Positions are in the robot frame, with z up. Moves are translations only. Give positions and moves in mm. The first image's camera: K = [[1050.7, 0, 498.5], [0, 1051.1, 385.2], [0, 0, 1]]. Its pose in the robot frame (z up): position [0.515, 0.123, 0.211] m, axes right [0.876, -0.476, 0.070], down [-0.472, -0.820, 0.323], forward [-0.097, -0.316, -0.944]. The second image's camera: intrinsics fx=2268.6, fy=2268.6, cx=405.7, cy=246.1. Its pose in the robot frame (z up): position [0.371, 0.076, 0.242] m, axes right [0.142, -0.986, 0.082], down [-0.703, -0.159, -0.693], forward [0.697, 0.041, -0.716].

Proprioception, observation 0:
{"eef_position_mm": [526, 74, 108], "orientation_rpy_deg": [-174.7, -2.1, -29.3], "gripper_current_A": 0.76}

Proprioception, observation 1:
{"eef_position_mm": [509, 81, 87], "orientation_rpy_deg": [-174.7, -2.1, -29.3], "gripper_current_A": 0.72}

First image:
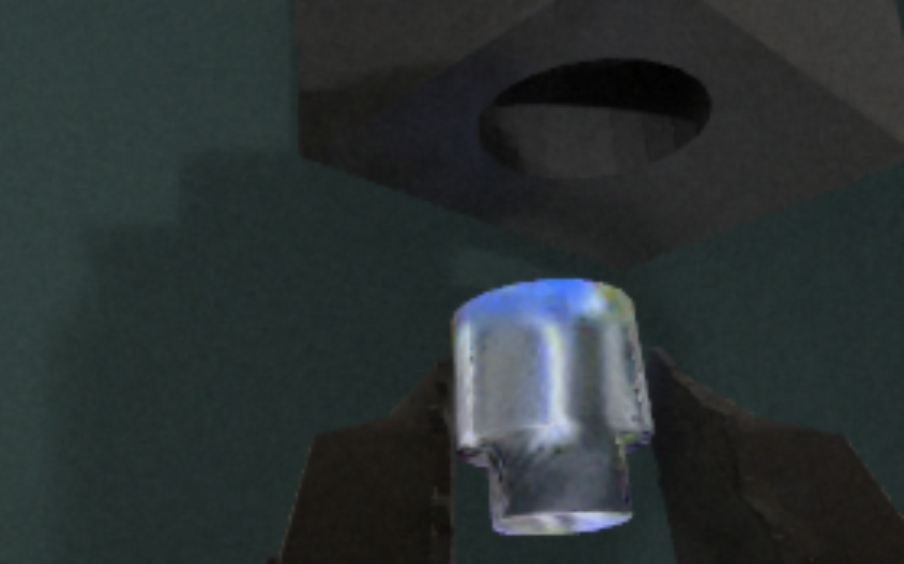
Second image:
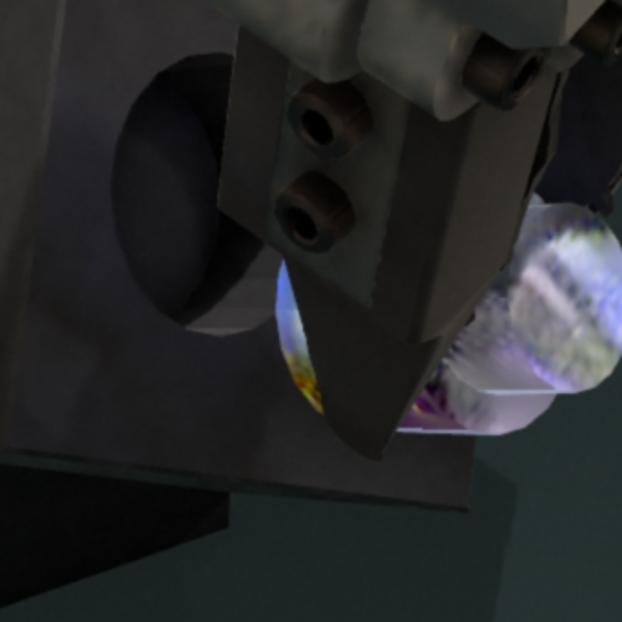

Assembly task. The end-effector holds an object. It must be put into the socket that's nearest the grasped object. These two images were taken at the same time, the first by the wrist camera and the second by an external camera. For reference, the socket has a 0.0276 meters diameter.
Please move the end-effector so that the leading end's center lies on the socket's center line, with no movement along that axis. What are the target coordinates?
[518, 82, 94]
